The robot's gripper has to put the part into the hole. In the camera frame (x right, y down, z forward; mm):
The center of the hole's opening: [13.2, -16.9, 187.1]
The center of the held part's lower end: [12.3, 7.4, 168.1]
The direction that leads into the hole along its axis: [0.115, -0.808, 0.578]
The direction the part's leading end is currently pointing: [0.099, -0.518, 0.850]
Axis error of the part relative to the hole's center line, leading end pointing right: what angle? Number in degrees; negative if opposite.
0
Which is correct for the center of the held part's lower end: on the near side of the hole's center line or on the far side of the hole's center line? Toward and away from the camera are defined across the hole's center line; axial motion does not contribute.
near side
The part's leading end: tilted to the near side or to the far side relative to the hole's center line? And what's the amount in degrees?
far side, 23°
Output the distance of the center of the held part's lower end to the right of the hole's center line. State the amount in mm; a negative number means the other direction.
2.6
